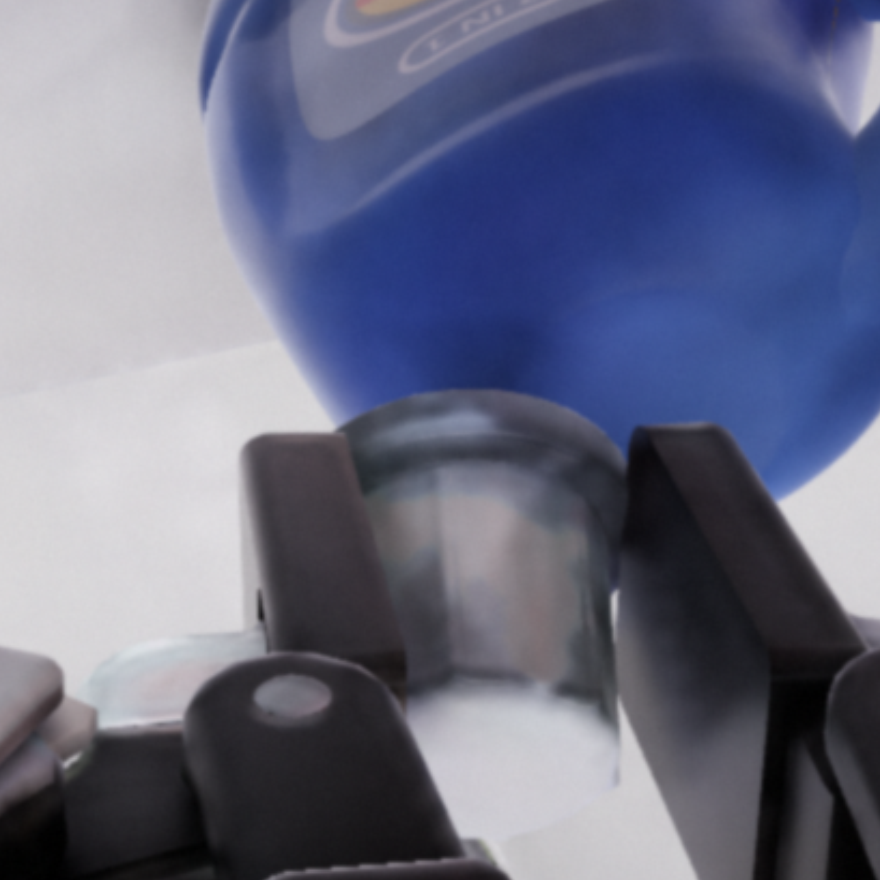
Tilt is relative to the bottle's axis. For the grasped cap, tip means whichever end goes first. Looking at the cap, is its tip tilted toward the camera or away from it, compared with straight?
toward
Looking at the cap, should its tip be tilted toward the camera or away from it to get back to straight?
away
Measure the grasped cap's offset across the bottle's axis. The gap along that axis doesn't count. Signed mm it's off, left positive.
16.2 mm
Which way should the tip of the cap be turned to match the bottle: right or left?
Left
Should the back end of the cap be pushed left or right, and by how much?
Right, 7°
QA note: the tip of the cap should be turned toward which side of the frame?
Left
